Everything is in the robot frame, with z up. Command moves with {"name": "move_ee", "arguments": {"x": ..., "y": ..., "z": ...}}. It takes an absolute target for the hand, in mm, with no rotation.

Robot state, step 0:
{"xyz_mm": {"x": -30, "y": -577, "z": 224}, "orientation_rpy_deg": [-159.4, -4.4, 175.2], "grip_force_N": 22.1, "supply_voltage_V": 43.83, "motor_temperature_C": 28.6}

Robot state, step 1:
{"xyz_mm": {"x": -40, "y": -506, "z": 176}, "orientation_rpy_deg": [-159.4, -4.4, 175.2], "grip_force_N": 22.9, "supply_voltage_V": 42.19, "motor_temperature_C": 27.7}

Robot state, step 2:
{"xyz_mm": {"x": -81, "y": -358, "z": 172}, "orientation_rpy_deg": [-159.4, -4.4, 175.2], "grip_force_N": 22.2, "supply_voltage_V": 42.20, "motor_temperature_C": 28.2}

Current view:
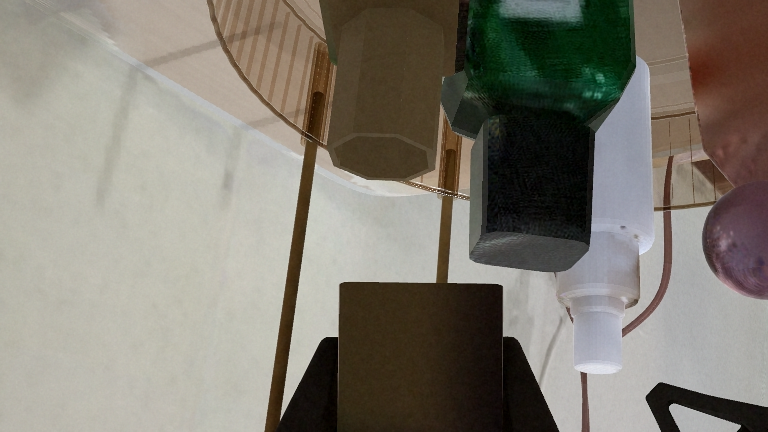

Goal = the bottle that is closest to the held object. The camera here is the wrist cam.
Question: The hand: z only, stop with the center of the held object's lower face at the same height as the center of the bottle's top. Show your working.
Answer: Now at {"x": -81, "y": -358, "z": 172}
Move by {"x": 0, "y": 0, "z": -34}
x: -81 + 0 = -81
y: -358 + 0 = -358
z: 172 - 34 = 138
Final answer: {"name": "move_ee", "arguments": {"x": -81, "y": -358, "z": 138}}
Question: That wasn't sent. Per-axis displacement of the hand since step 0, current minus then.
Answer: {"x": -51, "y": 219, "z": -52}
